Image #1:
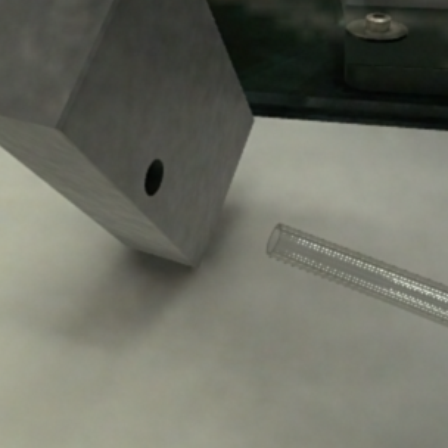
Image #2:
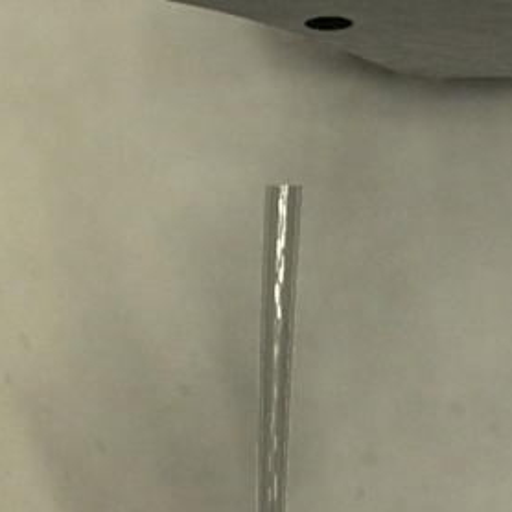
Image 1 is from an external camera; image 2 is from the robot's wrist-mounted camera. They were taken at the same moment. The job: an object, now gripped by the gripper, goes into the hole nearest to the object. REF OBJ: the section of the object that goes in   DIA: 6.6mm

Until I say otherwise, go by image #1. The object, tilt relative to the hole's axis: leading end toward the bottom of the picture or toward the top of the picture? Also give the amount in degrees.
up, 5.5°
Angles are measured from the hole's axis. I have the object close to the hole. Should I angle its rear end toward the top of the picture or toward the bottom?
Top
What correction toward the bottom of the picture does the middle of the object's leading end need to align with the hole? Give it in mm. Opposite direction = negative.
-5.7
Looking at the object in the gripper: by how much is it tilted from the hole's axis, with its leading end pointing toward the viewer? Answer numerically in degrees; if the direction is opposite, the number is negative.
-2.1
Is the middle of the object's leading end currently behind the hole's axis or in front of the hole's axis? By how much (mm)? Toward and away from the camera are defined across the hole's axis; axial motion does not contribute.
in front, 5.8 mm
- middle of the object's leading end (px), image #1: (274, 239)
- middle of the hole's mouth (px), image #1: (154, 177)
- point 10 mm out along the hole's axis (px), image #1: (196, 188)
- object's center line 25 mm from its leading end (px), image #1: (405, 290)
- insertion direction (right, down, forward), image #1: [-0.90, -0.25, 0.35]
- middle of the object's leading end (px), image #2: (284, 185)
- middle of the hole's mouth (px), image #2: (328, 23)
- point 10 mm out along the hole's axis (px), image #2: (330, 74)
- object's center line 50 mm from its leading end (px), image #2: (273, 439)
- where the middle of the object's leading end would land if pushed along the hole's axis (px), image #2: (279, 27)
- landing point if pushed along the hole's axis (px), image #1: (134, 201)
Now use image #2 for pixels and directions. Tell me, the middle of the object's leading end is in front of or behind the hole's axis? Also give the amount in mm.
behind, 1.3 mm
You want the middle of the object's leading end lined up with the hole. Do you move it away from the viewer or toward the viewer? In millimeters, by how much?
toward, 1.3 mm
